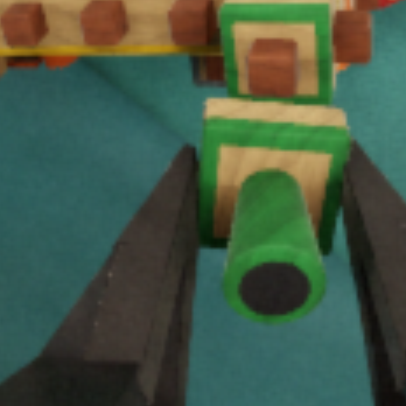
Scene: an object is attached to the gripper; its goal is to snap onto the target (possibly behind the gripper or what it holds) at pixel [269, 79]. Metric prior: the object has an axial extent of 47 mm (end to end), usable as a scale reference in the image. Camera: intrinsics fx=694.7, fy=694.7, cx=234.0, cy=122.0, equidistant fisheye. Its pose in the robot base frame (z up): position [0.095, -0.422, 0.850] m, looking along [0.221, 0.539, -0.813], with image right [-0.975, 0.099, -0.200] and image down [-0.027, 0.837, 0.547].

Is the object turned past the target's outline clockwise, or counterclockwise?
clockwise
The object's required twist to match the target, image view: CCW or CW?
CCW
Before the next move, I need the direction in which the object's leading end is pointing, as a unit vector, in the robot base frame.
[0.19, 0.12, -0.97]
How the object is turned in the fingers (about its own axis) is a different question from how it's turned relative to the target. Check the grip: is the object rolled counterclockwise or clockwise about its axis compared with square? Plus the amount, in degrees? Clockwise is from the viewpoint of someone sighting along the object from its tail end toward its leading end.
clockwise, 9.2°
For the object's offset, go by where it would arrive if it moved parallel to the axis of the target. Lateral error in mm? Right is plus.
5.5 mm
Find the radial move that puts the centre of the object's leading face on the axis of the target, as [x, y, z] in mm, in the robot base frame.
[4.7, -3.5, 0.0]
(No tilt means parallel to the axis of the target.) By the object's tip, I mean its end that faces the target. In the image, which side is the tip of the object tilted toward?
Left
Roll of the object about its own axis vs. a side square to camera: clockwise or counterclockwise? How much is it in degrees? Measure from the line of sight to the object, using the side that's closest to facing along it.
clockwise, 8.5°
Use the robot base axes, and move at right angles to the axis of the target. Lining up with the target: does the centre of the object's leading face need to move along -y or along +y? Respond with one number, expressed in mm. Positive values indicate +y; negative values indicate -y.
-3.5
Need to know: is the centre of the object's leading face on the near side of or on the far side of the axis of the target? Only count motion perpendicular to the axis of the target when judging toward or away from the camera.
far side
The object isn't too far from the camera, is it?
Yes, it is.
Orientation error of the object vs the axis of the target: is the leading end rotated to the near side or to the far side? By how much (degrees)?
far side, 9.9°
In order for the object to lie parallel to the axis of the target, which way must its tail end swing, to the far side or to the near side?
far side
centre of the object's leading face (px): (268, 161)
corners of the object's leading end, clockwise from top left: (206, 95), (343, 106), (324, 220), (198, 211)
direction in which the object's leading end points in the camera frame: [0.02, -0.44, 0.90]
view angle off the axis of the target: 31.3°
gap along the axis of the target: 32.9 mm
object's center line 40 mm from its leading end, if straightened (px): (234, 283)
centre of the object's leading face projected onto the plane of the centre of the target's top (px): (287, 90)
